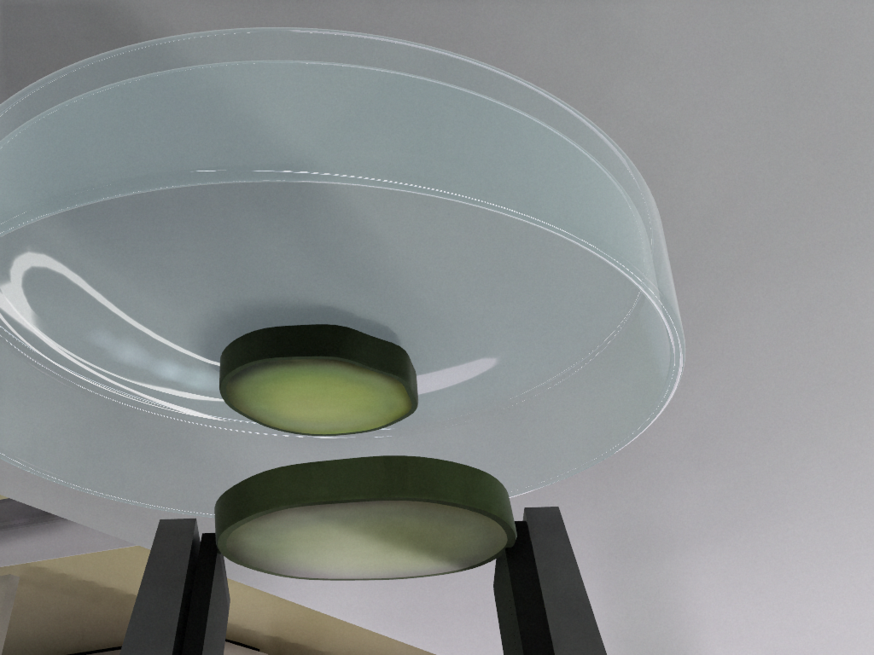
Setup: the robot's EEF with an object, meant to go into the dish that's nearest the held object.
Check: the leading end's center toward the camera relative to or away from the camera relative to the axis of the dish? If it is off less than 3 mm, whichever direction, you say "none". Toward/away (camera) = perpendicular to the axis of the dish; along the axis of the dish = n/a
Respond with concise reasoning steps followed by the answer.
Leading end at (362, 509), dish at (311, 408)
Gap along the axis ≈ 18.2 mm
Pushed straight in, it lands at (362, 365)
Its miss has a component of 43.2 px toward the camera
Scale that way ≈ 3.46 px/mm
Offset = 43.2 / 3.46 = 12.5 mm
Answer: Toward

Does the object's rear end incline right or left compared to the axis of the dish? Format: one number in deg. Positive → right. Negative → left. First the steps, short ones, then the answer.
Leading end at (362, 509)
10 mm back along its center line: (363, 599)
If it were straight, that would be at (362, 599)
The difference has a component of 0.8 px right
At about 9.36 px/mm, that's 0.8 / 9.36 = 0.1 mm
Its rear end leans asin(0.1 / 10) = 1° that way, so its leading end points left
Answer: 1

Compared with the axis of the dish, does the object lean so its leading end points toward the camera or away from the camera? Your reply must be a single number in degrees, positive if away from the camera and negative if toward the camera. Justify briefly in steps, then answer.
Leading end at (362, 509)
10 mm back along its center line: (363, 599)
If it were straight, that would be at (362, 599)
The difference has a component of 0.1 px away from the camera
At about 2.31 px/mm, that's 0.1 / 2.31 = 0.0 mm
Its rear end leans asin(0.0 / 10) = 0° that way
Answer: 0

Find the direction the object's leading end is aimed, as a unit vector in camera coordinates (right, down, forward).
[-0.05, -0.87, 0.49]

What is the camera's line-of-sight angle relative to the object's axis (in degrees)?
71
